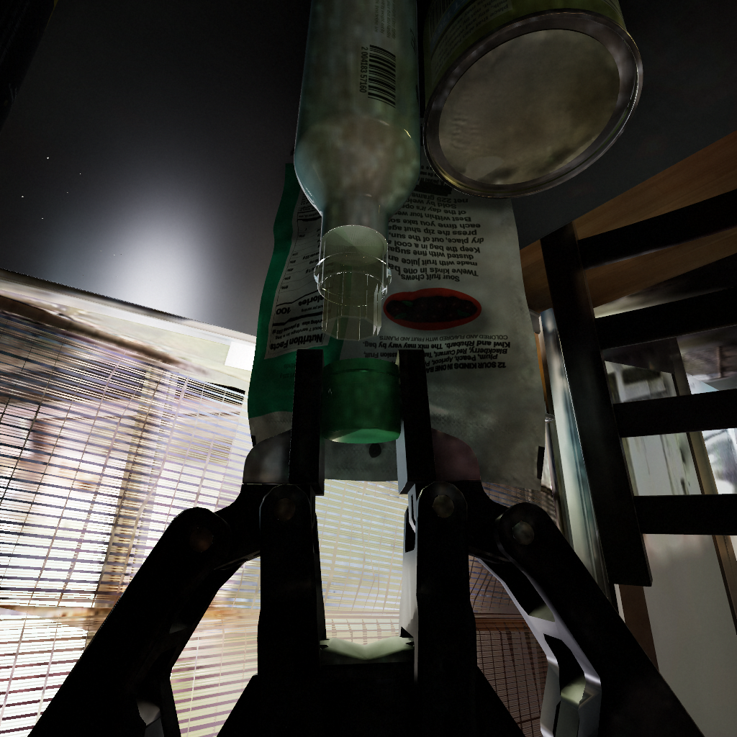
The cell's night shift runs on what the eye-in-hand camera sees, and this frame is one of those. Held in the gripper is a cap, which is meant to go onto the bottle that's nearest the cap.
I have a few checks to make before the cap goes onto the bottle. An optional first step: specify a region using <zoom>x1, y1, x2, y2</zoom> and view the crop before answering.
<zoom>290, 260, 480, 450</zoom>
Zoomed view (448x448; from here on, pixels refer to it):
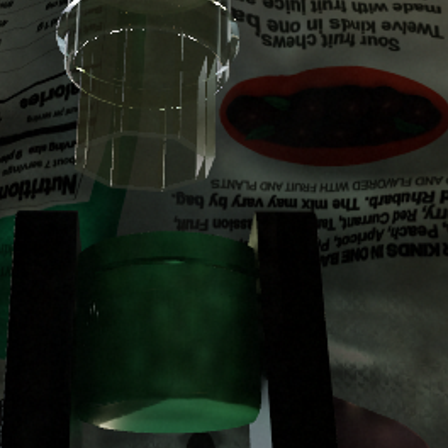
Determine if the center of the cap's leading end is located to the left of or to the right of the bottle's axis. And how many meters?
right, 0.0041 m
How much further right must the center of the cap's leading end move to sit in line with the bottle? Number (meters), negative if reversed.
-0.0041
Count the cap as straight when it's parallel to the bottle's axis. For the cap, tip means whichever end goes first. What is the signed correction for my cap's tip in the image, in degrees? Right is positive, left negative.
2°
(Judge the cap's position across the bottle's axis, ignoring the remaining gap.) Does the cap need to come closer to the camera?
No.
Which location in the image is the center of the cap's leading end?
(170, 265)
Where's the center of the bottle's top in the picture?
(143, 163)
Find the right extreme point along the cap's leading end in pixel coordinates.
(264, 266)
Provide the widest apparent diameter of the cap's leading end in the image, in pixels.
190 px
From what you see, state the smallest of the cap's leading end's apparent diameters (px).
64 px
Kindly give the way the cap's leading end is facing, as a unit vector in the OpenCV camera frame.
[0.00, -0.94, 0.35]
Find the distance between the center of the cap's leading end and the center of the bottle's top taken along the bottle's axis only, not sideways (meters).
0.0168 m
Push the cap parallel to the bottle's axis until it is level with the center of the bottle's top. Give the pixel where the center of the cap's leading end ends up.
(173, 147)
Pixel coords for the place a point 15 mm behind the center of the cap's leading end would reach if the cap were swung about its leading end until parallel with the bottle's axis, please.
(166, 379)
